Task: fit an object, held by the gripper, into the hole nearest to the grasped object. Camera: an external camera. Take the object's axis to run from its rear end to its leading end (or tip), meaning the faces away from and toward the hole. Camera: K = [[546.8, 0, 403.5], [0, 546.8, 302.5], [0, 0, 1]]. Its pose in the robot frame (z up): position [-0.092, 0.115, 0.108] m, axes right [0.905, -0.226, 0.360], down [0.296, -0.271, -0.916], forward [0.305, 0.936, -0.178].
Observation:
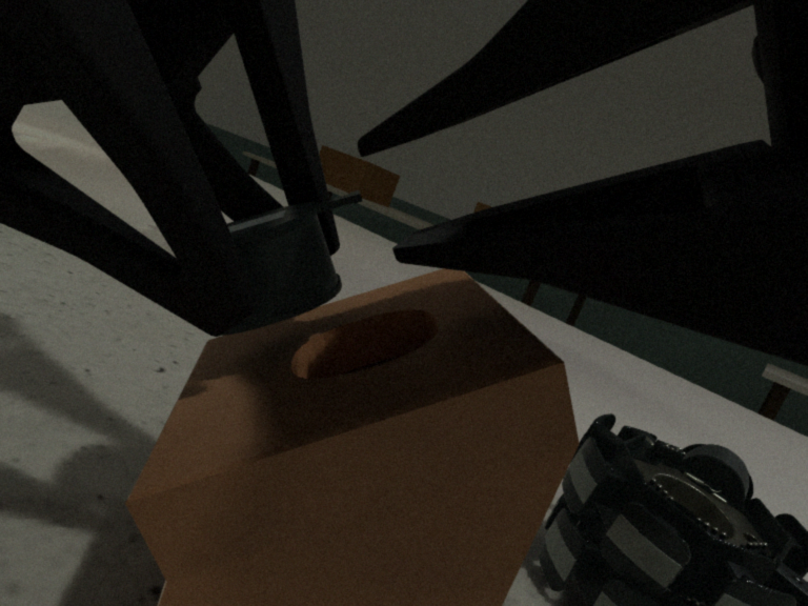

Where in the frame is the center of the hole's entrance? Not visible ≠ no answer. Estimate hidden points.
x=364, y=341
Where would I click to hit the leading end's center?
x=276, y=304
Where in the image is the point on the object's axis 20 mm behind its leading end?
x=246, y=226
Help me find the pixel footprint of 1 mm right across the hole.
4.5
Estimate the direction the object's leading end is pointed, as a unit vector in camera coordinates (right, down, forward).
[0.26, 0.90, 0.34]
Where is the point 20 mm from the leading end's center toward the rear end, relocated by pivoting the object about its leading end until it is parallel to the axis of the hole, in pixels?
x=247, y=225
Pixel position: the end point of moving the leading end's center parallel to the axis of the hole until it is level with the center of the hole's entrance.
x=289, y=340
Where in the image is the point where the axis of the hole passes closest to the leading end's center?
x=351, y=300
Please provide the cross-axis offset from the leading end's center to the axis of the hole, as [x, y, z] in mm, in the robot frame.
[13.4, -16.2, 10.1]
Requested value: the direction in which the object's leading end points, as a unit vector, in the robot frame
[0.61, 0.01, -0.79]
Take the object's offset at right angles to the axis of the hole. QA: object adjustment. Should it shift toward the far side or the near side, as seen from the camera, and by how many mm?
Near side, 16.6 mm
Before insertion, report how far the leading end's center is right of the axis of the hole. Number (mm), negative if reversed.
-16.4
